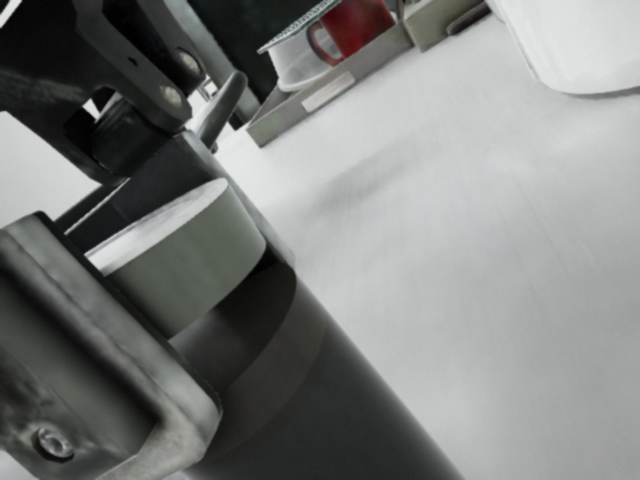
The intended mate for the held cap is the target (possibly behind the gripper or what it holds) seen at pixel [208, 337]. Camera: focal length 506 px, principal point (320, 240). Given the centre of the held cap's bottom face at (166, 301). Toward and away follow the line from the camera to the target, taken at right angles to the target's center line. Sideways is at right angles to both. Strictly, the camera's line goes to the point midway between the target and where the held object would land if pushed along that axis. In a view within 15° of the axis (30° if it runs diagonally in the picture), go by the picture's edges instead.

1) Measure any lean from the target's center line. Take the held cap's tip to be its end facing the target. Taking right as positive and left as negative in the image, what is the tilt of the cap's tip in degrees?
-8°
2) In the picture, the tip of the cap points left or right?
left
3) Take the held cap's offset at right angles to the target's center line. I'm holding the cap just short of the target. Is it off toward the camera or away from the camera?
It's off toward the camera.
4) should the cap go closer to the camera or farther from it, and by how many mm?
farther from the camera, 1.5 mm
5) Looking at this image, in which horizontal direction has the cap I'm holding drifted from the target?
To the left.
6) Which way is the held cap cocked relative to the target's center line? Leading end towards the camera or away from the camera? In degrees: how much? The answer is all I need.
towards, 3 degrees
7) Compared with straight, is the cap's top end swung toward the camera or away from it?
The top end is swung away from the camera.
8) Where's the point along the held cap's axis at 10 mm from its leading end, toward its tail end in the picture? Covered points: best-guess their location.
(132, 254)
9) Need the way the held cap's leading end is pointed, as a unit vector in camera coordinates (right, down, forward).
[0.49, 0.83, 0.28]
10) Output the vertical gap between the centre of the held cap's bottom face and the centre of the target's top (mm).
10.9 mm
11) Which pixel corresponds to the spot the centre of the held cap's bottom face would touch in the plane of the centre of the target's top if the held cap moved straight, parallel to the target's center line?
(207, 343)
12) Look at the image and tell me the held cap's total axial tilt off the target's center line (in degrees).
9 degrees
